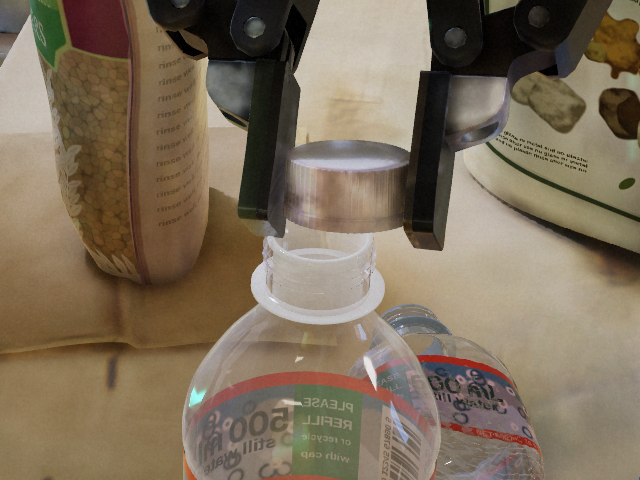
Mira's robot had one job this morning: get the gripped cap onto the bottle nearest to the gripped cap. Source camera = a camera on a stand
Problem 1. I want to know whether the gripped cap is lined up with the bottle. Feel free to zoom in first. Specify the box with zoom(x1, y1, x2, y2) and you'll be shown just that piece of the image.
zoom(190, 30, 510, 350)
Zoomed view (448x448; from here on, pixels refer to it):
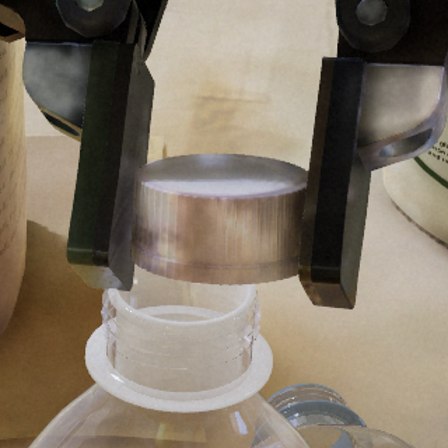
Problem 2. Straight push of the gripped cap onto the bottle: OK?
Not yet. Tilt the gripped cap's upper end 14.6 degrees closer to the camera, pivoting on its bottom. Shift the gripped cap 6.4 mm left and 2.0 mm farther from the camera. Then slide it straight on.
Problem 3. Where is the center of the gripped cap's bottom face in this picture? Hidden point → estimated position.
[221, 259]
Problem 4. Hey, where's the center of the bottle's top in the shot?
[182, 286]
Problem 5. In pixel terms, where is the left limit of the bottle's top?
[107, 283]
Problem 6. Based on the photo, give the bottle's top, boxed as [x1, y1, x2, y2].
[107, 248, 256, 326]
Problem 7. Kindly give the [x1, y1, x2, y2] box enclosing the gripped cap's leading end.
[130, 234, 313, 286]
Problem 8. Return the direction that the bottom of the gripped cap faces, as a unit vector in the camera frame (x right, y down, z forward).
[-0.02, 0.95, 0.30]
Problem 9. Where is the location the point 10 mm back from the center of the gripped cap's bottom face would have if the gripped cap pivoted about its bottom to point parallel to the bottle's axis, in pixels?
[224, 207]
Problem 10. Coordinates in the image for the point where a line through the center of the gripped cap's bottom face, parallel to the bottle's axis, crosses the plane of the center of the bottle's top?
[220, 294]
